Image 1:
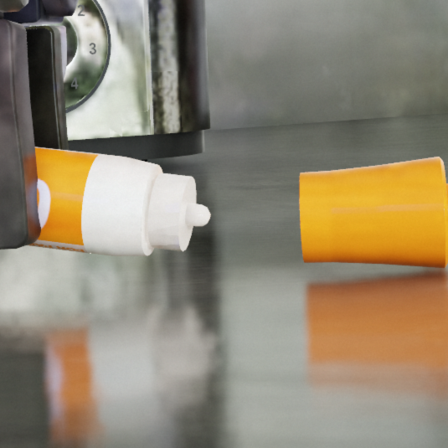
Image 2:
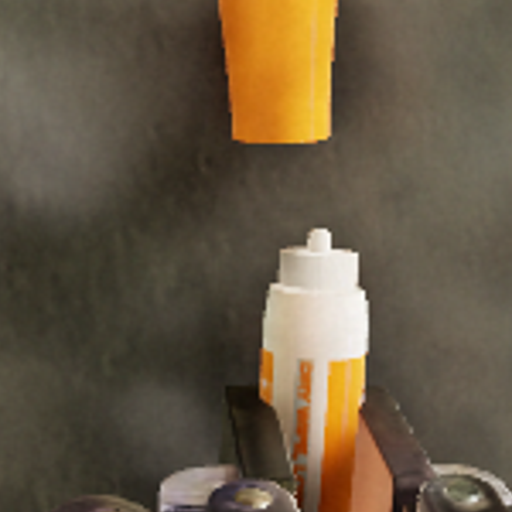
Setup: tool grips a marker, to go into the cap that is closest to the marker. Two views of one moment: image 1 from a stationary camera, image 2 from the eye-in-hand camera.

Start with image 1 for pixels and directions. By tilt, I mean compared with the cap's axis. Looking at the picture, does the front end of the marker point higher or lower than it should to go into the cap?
lower
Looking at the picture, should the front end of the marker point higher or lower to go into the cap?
higher
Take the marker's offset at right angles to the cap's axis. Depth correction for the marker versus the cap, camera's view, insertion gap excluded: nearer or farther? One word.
farther
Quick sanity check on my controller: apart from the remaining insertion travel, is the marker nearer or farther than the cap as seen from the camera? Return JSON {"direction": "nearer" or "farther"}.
{"direction": "nearer"}
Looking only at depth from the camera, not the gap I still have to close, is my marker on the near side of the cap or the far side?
It's on the near side.
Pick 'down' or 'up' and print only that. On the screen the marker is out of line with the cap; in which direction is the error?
up
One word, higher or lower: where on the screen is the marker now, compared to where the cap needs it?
higher
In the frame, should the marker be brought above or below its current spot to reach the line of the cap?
Below
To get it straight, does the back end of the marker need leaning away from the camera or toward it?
Toward the camera
